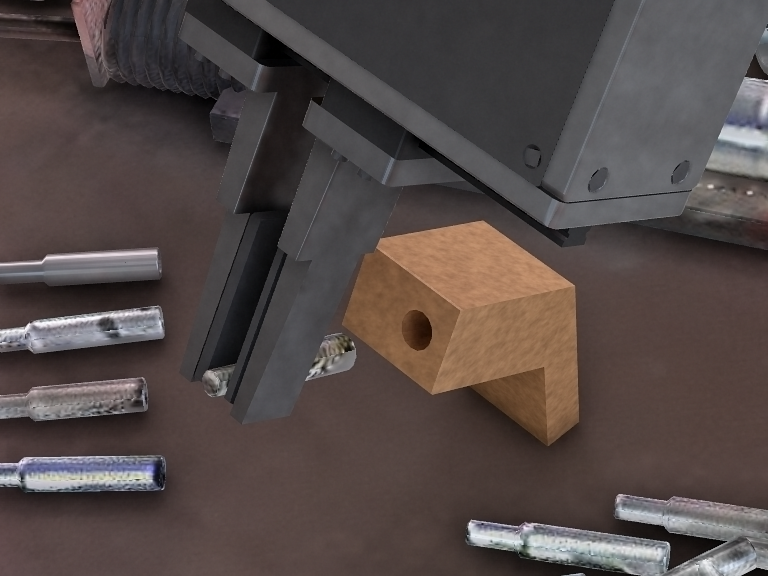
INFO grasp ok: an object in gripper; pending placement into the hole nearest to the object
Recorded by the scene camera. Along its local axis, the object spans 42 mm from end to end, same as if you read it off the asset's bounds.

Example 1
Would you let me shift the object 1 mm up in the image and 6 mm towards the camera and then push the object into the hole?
Yes. It's already straight, so go ahead.
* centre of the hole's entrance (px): [416, 330]
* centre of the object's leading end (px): [343, 351]
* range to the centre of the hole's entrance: 58.4 cm
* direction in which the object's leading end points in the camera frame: [0.68, -0.15, 0.71]
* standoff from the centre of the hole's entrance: 20 mm
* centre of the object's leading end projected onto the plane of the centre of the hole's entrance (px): [401, 338]
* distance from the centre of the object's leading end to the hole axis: 6 mm
